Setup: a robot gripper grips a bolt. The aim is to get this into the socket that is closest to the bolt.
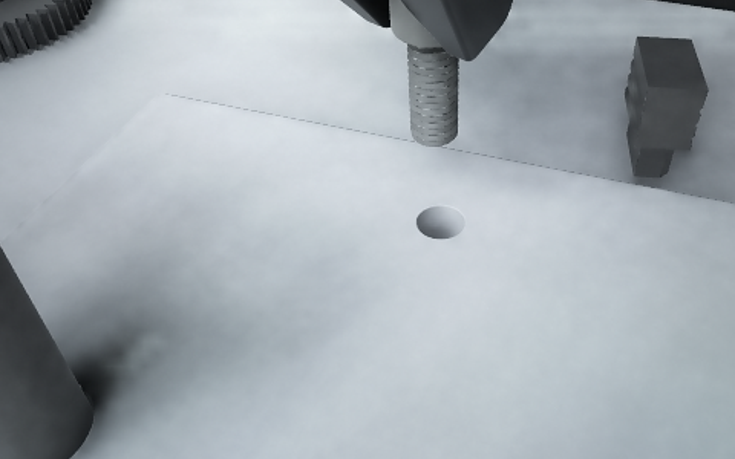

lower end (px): [434, 132]
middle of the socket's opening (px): [440, 221]
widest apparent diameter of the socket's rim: 48 px
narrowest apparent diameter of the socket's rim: 33 px
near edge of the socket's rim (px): [440, 238]
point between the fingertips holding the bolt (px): [428, 24]
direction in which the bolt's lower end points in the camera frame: [0.00, 0.73, 0.68]
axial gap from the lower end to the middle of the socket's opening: 19 mm
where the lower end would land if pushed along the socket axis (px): [433, 213]
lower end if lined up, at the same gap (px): [441, 140]
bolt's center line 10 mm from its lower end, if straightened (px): [434, 82]
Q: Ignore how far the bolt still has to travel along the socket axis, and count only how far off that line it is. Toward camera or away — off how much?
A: 2 mm away from the camera.
